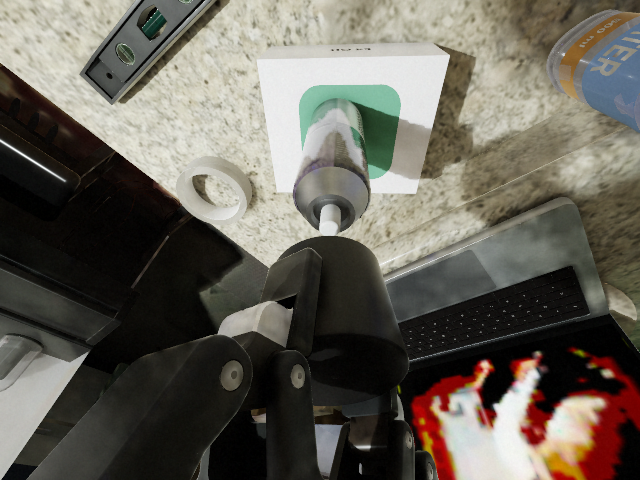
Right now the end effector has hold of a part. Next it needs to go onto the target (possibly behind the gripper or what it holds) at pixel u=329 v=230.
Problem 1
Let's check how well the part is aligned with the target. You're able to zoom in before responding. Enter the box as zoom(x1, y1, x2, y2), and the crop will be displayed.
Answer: zoom(230, 190, 400, 360)
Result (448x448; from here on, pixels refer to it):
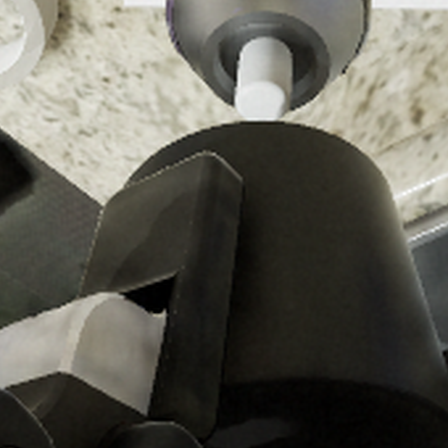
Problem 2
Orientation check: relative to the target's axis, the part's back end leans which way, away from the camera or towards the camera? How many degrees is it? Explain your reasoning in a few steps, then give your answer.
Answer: Leading end at [253, 231]
30 mm back along its center line: [267, 378]
If it were straight, that would be at [244, 386]
The difference has a component of 8.1 px towards the camera
At about 3.3 px/mm, that's 8.1 / 3.3 = 2.5 mm
Its back end leans asin(2.5 / 30) = 5° that way, so its leading end points away from the camera
Final answer: towards, 5°
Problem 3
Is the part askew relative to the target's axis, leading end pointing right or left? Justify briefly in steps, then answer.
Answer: Leading end at [253, 231]
30 mm back along its center line: [267, 378]
If it were straight, that would be at [244, 386]
The difference has a component of 22.4 px right
At about 6.67 px/mm, that's 22.4 / 6.67 = 3.4 mm
Its back end leans asin(3.4 / 30) = 7° that way, so its leading end points left
Final answer: left
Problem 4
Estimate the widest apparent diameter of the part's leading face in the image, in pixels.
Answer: 285 px
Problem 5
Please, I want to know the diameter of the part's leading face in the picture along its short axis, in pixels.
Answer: 199 px
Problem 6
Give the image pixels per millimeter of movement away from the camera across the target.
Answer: 3.5
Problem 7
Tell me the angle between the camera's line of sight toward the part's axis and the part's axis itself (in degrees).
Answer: 46°
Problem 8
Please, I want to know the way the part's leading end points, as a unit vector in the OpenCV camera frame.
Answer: [-0.05, -0.62, 0.78]
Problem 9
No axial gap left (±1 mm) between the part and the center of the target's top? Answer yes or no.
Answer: no
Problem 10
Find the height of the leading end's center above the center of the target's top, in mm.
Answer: 34.5 mm
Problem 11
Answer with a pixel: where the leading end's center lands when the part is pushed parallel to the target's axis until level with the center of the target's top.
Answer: [261, 107]
